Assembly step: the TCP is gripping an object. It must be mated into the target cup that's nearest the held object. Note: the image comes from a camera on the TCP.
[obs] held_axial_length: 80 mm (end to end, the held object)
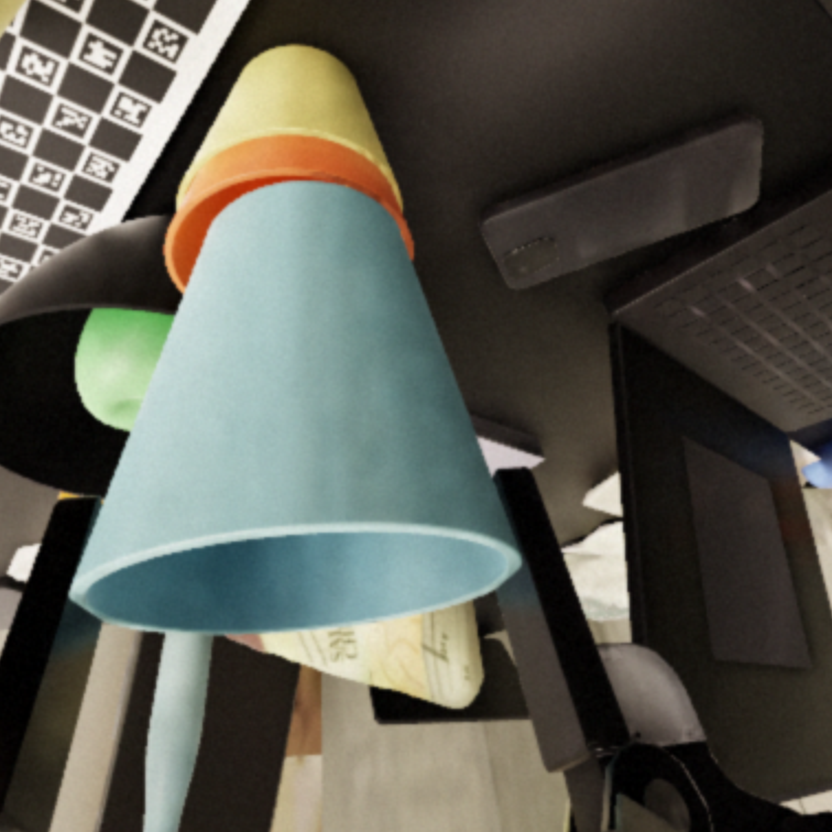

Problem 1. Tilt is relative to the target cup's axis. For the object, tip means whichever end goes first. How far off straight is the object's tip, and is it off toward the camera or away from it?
1.7°, toward the camera
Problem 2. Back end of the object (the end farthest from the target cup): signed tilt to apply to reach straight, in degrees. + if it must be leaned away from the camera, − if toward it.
-1.7°
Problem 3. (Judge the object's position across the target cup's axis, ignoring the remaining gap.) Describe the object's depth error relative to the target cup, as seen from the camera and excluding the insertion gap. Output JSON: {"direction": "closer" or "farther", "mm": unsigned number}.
{"direction": "closer", "mm": 11.3}
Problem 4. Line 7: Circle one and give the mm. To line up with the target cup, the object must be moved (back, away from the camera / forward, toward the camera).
Back, away from the camera, 11.3 mm
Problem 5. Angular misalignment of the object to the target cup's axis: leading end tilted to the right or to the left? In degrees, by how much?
0.8 degrees left
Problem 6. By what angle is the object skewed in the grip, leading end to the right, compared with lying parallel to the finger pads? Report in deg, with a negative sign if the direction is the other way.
+0.9
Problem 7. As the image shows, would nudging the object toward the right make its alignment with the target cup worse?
Yes
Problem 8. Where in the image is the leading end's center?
[305, 248]
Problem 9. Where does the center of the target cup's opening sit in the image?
[291, 264]
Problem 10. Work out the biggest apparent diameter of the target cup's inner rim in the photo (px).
232
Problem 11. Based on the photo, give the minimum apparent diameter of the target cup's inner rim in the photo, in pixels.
152
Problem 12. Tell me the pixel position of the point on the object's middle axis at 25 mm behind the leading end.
[305, 322]
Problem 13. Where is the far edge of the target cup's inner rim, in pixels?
[290, 330]
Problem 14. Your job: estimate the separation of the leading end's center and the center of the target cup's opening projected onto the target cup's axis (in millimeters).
3.6
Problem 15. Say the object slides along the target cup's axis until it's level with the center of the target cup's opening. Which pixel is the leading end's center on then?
[305, 239]
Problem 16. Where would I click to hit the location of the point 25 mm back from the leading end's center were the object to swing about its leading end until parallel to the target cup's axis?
[304, 320]
